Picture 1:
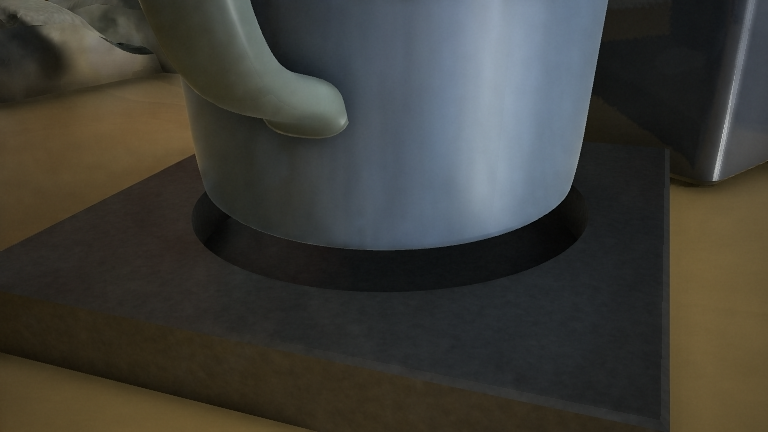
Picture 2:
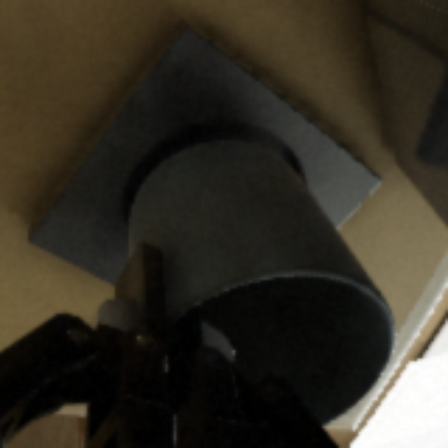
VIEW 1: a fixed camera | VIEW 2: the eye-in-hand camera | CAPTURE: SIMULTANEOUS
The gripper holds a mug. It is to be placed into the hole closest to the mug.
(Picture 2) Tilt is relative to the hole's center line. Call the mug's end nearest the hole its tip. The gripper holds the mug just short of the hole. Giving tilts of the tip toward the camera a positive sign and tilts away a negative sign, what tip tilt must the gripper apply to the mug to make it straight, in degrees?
-3°
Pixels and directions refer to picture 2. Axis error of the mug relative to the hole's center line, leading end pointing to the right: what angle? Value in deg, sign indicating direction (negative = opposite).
+1
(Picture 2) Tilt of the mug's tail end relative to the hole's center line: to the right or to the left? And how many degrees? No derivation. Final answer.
1° left
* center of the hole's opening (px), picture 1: (389, 197)
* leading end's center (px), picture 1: (387, 165)
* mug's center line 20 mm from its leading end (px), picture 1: (386, 74)
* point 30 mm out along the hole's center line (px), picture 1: (387, 61)
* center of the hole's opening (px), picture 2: (216, 209)
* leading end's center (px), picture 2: (219, 219)
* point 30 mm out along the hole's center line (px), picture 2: (231, 247)
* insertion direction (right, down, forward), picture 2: [-0.15, -0.55, 0.82]
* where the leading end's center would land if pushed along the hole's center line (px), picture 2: (215, 210)
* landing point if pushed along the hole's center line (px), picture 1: (388, 198)
